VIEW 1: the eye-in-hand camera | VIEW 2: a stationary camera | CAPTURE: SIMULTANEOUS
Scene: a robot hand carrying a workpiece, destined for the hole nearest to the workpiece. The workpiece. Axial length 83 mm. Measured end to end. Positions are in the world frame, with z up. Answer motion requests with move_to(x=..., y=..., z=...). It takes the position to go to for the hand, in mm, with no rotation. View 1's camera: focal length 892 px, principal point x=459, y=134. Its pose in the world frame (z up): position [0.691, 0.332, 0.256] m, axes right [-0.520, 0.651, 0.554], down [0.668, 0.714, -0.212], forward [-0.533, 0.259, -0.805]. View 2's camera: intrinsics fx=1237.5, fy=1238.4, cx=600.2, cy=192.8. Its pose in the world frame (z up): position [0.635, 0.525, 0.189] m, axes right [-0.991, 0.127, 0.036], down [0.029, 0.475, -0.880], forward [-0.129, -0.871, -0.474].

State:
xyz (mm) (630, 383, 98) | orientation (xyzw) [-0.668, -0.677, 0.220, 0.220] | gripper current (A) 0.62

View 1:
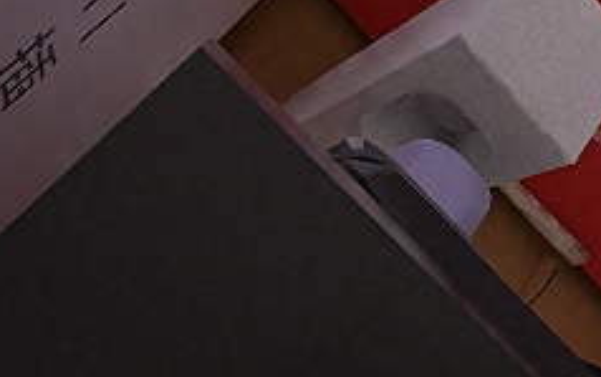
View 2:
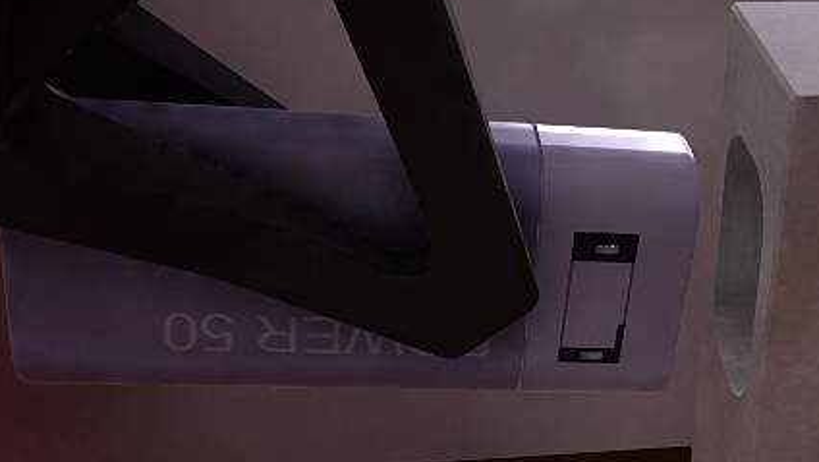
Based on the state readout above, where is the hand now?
(630, 383, 98)
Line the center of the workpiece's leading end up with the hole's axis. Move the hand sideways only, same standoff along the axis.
move_to(x=630, y=378, z=94)
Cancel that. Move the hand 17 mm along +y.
move_to(x=630, y=400, z=98)
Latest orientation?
[-0.668, -0.677, 0.220, 0.220]
